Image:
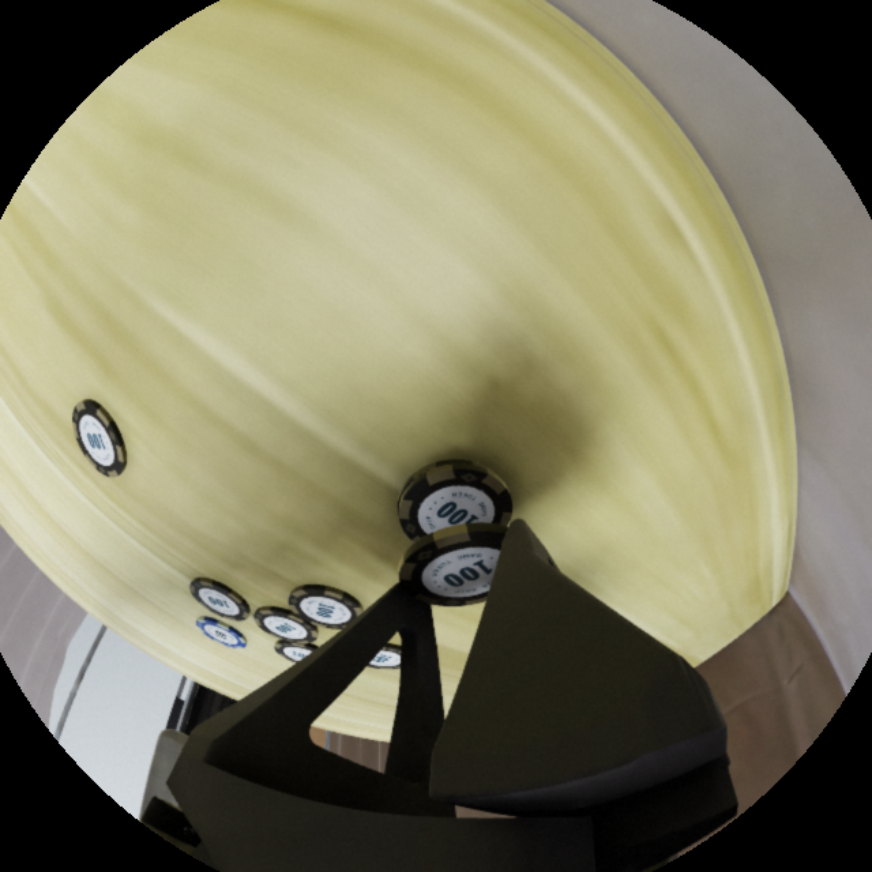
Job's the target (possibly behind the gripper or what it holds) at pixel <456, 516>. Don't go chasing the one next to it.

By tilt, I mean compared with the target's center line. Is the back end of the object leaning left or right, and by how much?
Right, 2°
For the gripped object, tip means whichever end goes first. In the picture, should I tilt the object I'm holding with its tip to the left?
No
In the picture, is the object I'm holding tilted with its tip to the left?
Yes
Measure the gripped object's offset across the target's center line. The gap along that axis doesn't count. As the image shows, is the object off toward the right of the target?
Yes
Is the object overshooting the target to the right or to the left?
right
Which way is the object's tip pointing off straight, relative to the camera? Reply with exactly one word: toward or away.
toward
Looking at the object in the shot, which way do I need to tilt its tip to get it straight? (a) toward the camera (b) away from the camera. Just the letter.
b
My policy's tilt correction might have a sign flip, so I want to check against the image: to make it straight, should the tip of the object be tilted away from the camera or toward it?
The tip should be tilted away from the camera.
